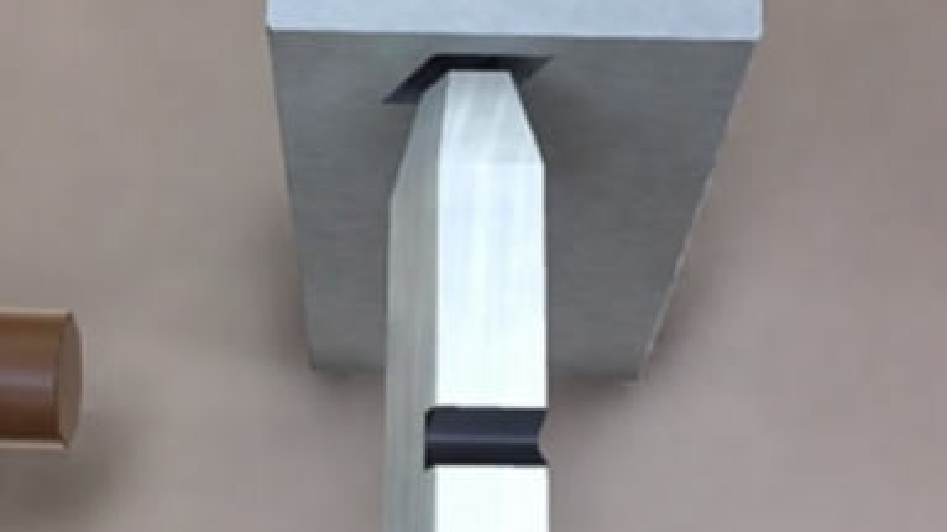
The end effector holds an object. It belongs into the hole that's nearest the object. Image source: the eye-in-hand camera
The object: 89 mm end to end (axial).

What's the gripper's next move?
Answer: Swing the object's back end 3.2 degrees to the far side, pivoting on its leading end. Move the object 1.5 mm to the far side. Then slide it straight in.
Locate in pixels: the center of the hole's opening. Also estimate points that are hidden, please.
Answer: [465, 80]
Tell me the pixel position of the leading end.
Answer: [466, 81]
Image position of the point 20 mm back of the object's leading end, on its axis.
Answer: [465, 254]
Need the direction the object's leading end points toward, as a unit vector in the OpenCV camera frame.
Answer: [0.02, -0.94, 0.34]
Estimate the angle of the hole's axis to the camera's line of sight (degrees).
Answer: 60.0
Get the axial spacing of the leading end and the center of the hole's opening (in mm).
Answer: 0.9
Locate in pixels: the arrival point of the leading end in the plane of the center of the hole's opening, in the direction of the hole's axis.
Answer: [466, 73]
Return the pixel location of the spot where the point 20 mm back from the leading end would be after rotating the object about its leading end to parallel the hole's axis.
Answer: [462, 259]
